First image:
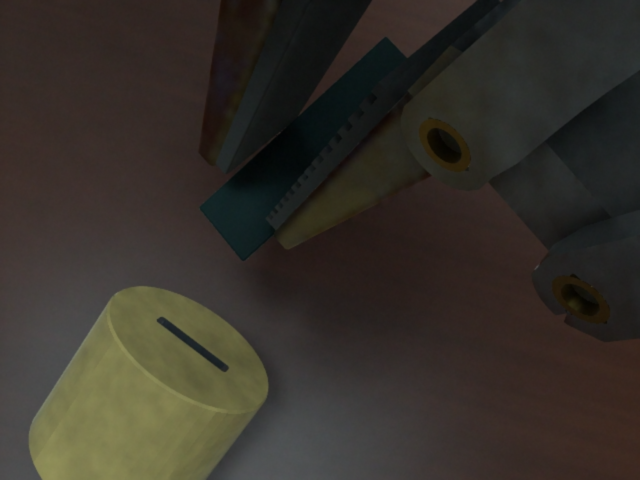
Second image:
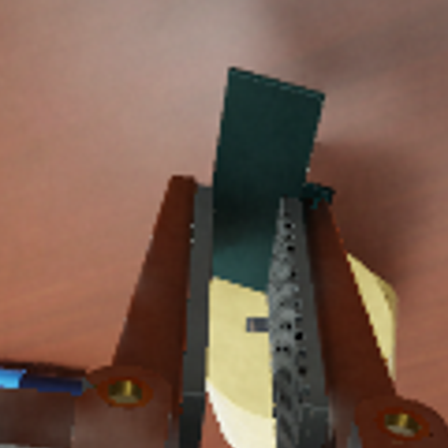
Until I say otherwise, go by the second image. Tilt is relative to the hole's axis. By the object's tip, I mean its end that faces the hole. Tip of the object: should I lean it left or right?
Right.
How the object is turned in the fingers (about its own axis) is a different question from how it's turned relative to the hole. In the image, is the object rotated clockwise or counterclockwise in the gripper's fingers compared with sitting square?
clockwise
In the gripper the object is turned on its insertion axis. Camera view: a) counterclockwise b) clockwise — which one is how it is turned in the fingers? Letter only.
b
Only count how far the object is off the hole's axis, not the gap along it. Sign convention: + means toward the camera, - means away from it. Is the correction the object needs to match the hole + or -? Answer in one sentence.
The correction is -.
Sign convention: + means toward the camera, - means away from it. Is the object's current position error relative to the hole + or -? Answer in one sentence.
The error is +.
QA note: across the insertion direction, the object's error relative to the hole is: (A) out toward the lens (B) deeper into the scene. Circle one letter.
A
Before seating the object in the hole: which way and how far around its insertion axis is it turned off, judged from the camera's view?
clockwise 11°
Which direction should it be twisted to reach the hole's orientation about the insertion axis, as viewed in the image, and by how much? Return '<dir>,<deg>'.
counterclockwise,11
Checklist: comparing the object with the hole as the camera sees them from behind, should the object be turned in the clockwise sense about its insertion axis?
No
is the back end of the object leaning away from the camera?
yes
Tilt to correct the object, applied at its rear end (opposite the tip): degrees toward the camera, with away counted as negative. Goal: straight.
6°
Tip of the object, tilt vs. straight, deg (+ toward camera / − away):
6°
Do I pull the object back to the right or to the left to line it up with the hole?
right
